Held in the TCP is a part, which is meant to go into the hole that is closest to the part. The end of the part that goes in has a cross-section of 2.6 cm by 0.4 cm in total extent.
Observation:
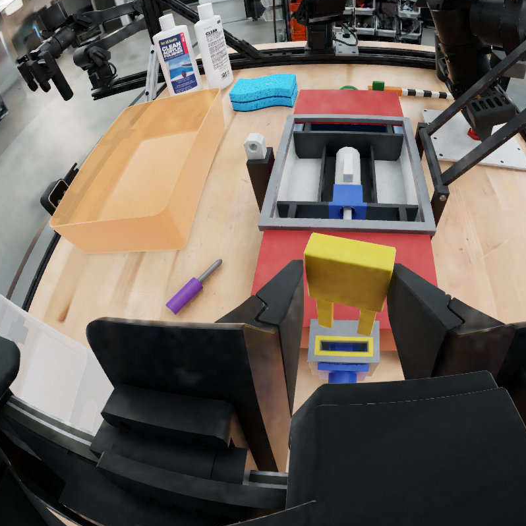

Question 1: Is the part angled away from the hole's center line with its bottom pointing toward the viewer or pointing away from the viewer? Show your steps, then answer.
If it were straight, the part would be seen about 19° from end-on
It's seen about 26° from end-on
Its top leans 26 - 19 = 7° away from the viewer, so its bottom points toward the viewer
Answer: Toward
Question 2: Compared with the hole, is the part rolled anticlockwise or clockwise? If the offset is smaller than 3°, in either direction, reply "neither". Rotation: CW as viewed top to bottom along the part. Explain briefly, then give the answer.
Across its bottom, its midline runs from [320, 325] to [369, 335]
Matched to the hole, that would run from [320, 329] to [369, 331]
So it's rolled about 12° clockwise
Answer: Clockwise
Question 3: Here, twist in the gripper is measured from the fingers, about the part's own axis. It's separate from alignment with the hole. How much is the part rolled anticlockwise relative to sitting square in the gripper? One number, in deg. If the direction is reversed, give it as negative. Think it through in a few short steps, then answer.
Across its bottom, its midline runs from [320, 325] to [369, 335]
Square in the fingers, that would run from [320, 330] to [369, 329]
So it's rolled about 15° clockwise
Answer: -15
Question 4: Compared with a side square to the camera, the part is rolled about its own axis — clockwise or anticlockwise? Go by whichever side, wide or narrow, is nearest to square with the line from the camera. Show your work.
Across its bottom, its midline runs from [320, 325] to [369, 335]
Square to the camera, that would run from [320, 328] to [369, 332]
So it's rolled about 9° clockwise
Answer: Clockwise
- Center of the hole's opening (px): [344, 346]
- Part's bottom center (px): [344, 330]
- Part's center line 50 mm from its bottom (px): [349, 269]
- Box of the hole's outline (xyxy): [319, 339, 368, 352]
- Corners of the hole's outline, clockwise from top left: [320, 339], [368, 341], [368, 352], [319, 350]
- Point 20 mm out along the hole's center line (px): [344, 336]
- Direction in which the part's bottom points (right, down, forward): [0.01, 0.67, 0.74]
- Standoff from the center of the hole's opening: 30.0 mm
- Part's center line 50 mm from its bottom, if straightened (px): [348, 284]
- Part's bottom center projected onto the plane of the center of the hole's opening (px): [343, 346]
